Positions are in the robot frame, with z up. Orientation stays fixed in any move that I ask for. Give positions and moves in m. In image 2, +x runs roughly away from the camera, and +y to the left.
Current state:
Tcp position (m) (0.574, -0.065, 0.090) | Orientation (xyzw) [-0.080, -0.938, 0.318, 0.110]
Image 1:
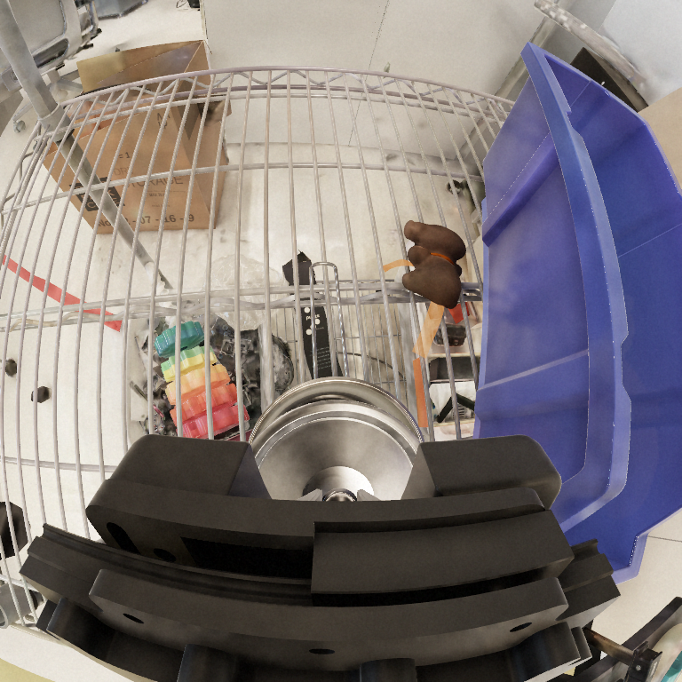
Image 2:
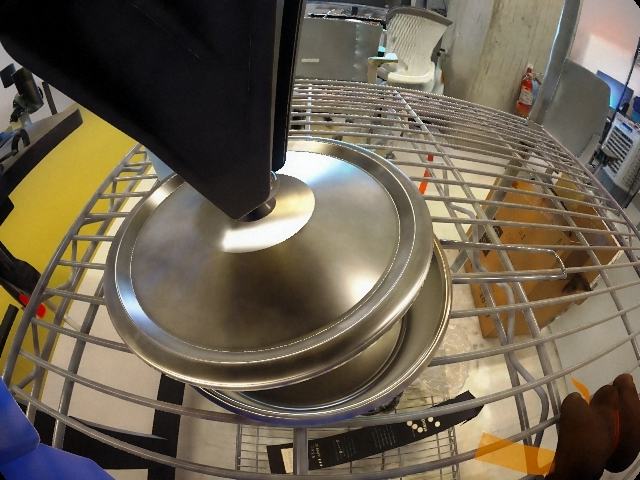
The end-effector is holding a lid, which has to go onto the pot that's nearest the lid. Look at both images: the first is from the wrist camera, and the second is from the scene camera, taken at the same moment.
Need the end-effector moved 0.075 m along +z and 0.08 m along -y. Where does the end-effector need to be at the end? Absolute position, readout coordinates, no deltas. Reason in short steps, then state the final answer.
Now at (0.574, -0.065, 0.090)
Move by (0.000, -0.080, 0.075)
x: 0.574 + 0.000 = 0.574
y: -0.065 - 0.080 = -0.145
z: 0.090 + 0.075 = 0.165
=> (0.574, -0.145, 0.165)
